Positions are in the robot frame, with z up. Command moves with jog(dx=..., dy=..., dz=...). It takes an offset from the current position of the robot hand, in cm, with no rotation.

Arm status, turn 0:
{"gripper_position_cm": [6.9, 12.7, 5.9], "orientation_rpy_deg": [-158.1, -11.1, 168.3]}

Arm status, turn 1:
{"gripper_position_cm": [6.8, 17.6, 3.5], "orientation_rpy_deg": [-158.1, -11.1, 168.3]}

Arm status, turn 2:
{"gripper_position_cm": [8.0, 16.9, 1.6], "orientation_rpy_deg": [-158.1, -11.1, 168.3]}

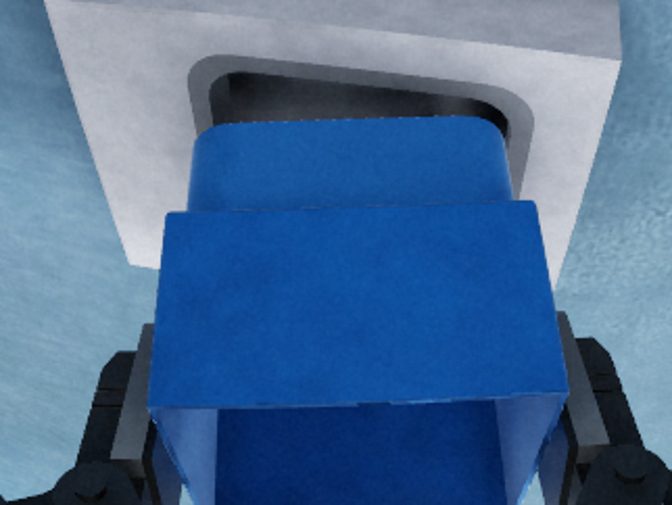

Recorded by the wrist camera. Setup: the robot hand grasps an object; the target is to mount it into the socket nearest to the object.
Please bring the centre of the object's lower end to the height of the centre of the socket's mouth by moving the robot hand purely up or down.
jog(dx=0.0, dy=0.0, dz=-1.0)
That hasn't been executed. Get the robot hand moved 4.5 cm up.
jog(dx=0.0, dy=0.0, dz=4.5)
